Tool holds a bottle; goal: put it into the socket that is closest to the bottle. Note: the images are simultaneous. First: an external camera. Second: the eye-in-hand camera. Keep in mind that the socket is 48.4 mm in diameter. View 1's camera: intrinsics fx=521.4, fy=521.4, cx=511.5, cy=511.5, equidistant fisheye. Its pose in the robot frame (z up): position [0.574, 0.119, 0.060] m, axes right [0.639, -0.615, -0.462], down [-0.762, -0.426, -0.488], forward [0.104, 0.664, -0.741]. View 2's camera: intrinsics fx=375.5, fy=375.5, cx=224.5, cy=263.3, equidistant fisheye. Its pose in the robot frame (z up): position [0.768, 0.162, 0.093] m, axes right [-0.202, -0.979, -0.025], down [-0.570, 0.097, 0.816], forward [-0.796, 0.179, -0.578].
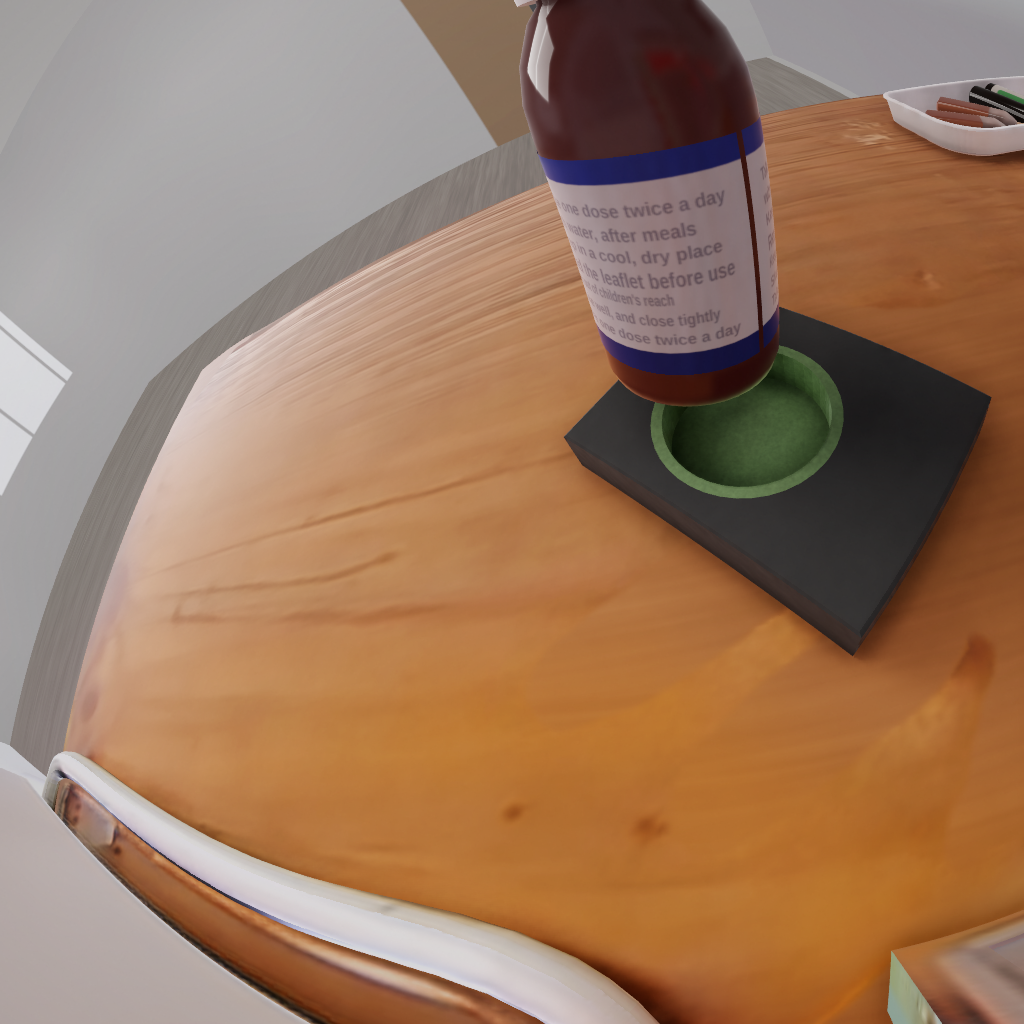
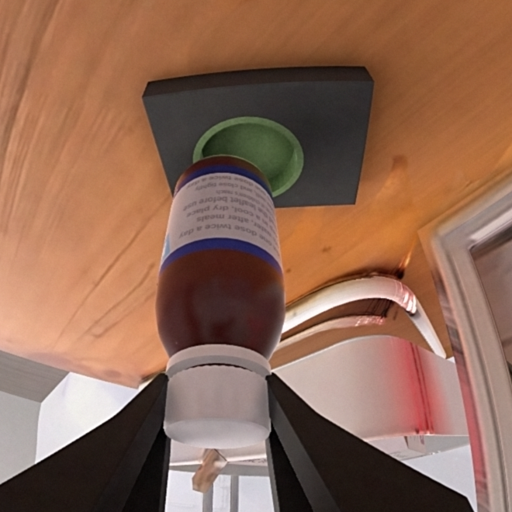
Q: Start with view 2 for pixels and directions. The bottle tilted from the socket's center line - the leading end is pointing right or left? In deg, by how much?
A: left, 1 deg
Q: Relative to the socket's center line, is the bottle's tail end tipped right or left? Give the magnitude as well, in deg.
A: right, 1 deg
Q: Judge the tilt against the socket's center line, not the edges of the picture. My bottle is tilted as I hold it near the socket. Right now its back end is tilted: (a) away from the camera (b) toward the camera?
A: b
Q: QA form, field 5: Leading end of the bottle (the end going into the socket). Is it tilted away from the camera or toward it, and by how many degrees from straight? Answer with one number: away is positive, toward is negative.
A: 8°
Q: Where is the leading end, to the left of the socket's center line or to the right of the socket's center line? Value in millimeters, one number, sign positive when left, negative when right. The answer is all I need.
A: 11.9
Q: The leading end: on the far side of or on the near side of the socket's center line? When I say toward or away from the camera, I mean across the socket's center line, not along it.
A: far side
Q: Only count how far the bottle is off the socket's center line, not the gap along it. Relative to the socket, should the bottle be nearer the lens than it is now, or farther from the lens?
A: Nearer
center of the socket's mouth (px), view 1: (745, 411)
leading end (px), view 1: (693, 353)
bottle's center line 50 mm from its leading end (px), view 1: (658, 171)
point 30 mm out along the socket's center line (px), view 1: (727, 330)
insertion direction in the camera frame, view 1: [0.46, 0.49, 0.74]
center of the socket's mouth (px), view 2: (248, 163)
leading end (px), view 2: (223, 192)
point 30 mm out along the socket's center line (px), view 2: (249, 206)
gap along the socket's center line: 18.3 mm
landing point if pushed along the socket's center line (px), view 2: (224, 167)
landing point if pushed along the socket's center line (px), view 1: (707, 399)
